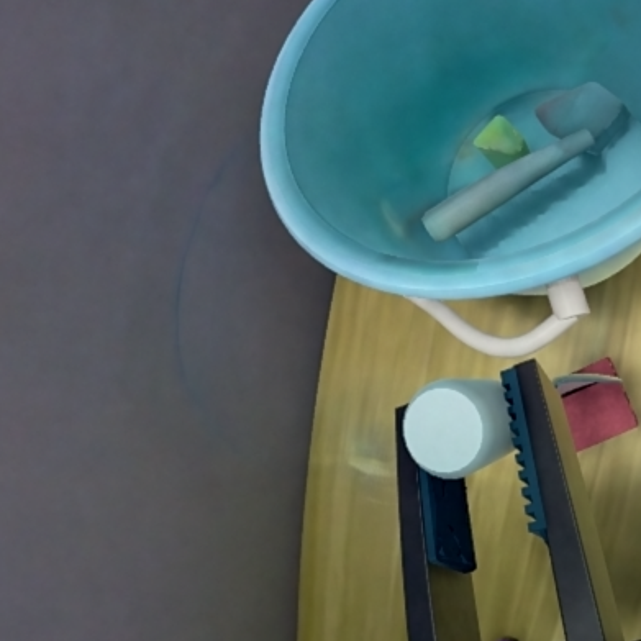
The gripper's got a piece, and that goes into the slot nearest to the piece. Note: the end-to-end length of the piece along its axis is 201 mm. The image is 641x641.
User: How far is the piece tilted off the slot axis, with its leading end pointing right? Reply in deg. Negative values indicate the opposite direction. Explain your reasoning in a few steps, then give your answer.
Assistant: Leading end at (566, 390)
50 mm back along its center line: (552, 392)
If it were straight, that would be at (551, 395)
The difference has a component of 0.1 px right
At about 1.92 px/mm, that's 0.1 / 1.92 = 0.1 mm
Its rear end leans asin(0.1 / 50) = 0° that way
Final answer: 0
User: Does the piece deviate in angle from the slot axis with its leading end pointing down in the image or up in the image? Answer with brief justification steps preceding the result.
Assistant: Leading end at (566, 390)
50 mm back along its center line: (552, 392)
If it were straight, that would be at (551, 395)
The difference has a component of 3.6 px up in the image
At about 1.95 px/mm, that's 3.6 / 1.95 = 1.8 mm
Its rear end leans asin(1.8 / 50) = 2° that way, so its leading end points down in the image
Final answer: down
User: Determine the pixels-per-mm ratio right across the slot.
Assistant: 1.6
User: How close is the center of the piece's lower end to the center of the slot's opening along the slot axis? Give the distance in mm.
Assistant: Can't tell exactly from nearly end-on: roughly 0 to 16 mm. A look from the side would help.
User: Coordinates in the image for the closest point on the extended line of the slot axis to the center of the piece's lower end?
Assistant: (563, 392)
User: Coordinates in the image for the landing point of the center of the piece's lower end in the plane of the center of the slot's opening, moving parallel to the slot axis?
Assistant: (568, 390)
